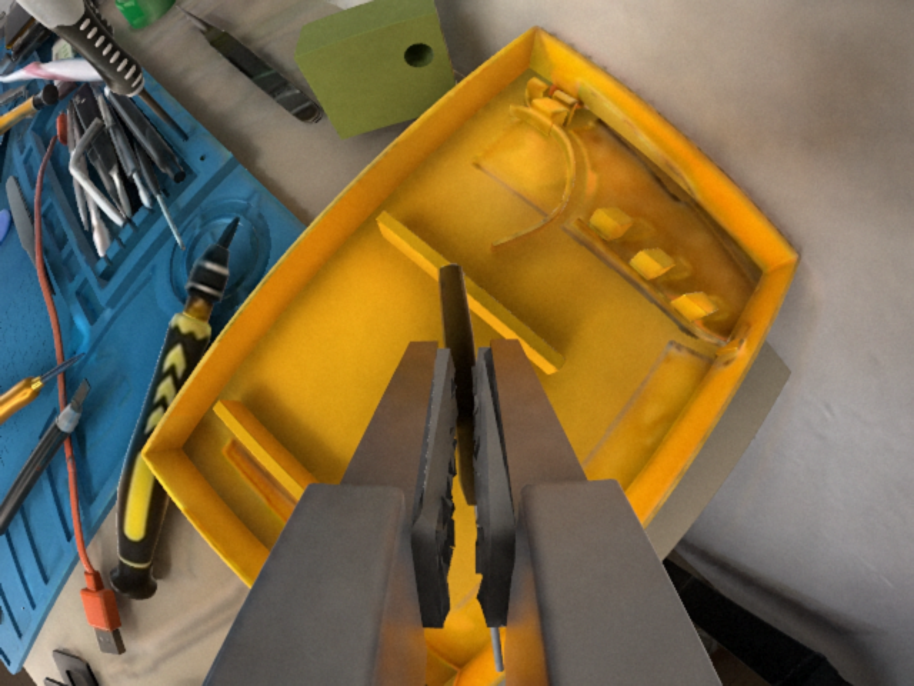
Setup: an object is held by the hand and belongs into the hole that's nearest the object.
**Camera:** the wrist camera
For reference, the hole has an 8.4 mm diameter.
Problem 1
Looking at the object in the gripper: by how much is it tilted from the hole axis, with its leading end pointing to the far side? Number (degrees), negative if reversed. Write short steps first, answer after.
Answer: If it were straight, the object would be seen about 59° from end-on
It's seen about 70° from end-on
Its back end leans 70 - 59 = 11° to the far side, so its leading end points to the near side
=> -11
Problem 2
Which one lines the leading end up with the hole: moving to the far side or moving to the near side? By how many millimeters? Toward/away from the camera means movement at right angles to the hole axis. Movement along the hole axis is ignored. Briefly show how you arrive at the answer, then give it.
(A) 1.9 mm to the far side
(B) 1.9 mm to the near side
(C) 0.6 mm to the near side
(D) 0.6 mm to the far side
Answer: Leading end at [449, 267], hole at [419, 55]
Gap along the axis ≈ 70.6 mm
Pushed straight in, it lands at [420, 60]
Its miss has a component of 5.4 px to the far side
Scale that way ≈ 2.84 px/mm
Offset = 5.4 / 2.84 = 1.9 mm
=> B
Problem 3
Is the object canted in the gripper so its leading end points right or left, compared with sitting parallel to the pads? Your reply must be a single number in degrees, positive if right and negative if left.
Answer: -6
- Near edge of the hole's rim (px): [417, 43]
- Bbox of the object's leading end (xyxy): [437, 262, 462, 271]
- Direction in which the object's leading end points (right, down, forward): [-0.12, -0.98, 0.17]
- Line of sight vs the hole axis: 31°
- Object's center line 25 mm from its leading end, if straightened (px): [467, 400]
